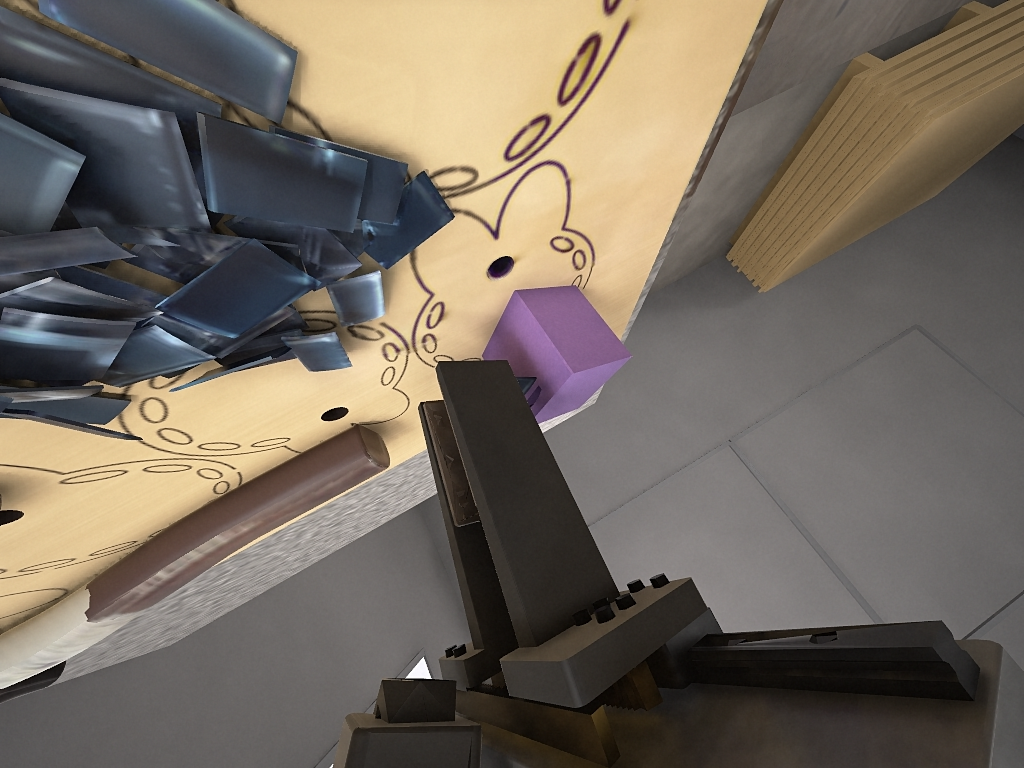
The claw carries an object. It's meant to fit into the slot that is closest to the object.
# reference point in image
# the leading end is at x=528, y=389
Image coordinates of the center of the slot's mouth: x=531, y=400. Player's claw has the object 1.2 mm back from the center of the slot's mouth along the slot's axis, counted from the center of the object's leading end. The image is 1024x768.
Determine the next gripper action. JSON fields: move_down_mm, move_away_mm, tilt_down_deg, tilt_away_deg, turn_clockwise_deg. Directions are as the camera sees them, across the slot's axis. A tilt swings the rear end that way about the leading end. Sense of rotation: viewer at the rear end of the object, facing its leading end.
{"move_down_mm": 4.9, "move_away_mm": 1.8, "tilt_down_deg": 14, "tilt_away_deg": -4, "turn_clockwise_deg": 0}
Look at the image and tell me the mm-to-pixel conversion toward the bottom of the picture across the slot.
2.4
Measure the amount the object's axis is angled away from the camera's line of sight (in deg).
58
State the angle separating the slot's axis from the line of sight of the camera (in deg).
53
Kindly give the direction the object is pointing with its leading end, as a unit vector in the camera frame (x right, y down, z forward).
[0.87, 0.00, 0.49]
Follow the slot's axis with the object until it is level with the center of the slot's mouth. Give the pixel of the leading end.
x=530, y=388
